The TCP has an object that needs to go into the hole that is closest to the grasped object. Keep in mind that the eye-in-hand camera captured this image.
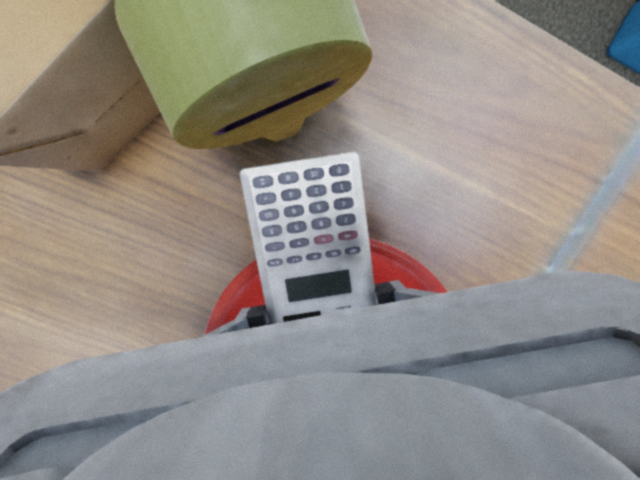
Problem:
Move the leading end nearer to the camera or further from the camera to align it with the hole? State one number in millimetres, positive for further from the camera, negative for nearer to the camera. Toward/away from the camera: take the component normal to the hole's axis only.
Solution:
0.1
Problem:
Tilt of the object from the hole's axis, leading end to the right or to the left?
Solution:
right
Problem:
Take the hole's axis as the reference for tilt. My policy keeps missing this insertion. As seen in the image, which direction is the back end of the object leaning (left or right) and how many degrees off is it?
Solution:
Left, 14 degrees
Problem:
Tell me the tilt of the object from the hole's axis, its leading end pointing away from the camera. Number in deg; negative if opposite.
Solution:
-1
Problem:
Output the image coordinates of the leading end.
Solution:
[298, 160]
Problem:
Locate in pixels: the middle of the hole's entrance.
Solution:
[276, 107]
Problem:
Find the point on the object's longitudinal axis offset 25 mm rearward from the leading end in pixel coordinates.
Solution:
[307, 213]
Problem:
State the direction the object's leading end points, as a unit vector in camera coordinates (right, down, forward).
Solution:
[-0.15, -0.97, -0.19]
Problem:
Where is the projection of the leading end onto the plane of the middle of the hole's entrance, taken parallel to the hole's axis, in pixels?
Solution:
[276, 107]
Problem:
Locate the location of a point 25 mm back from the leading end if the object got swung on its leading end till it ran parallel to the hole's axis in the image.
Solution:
[319, 210]
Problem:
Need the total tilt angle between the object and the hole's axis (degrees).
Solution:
14
